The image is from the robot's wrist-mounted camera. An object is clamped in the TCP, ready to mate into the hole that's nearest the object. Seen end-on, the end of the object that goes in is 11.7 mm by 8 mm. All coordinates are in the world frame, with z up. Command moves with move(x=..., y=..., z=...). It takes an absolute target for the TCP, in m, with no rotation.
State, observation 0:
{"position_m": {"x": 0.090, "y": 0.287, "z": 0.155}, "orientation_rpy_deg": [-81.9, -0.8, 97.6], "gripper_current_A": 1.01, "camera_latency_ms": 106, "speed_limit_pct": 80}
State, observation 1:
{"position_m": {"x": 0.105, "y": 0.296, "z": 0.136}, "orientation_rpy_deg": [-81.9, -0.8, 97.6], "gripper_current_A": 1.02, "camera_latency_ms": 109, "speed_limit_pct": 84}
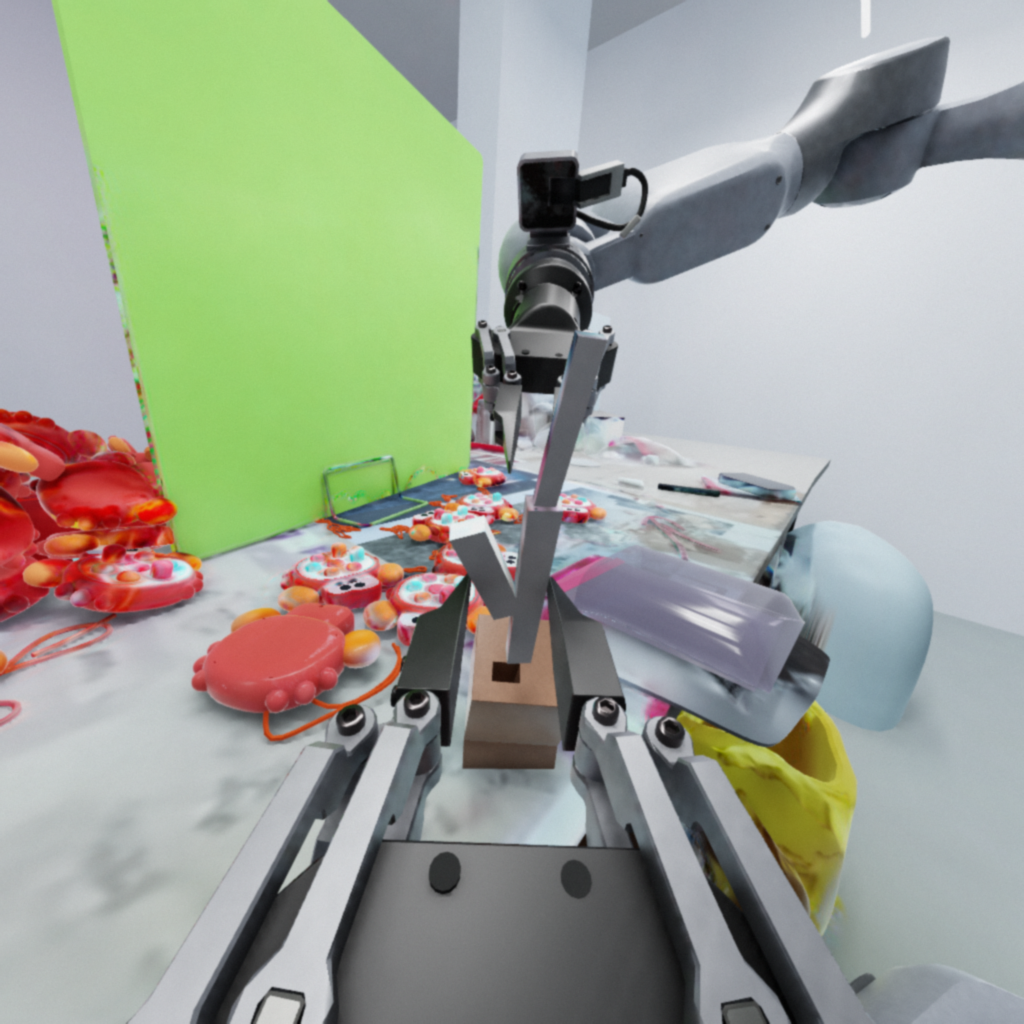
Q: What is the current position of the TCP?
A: {"x": 0.105, "y": 0.296, "z": 0.136}
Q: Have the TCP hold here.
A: move(x=0.105, y=0.296, z=0.136)
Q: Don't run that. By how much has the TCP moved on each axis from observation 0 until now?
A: {"x": 0.015, "y": 0.009, "z": -0.019}
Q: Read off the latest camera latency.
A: 109 ms
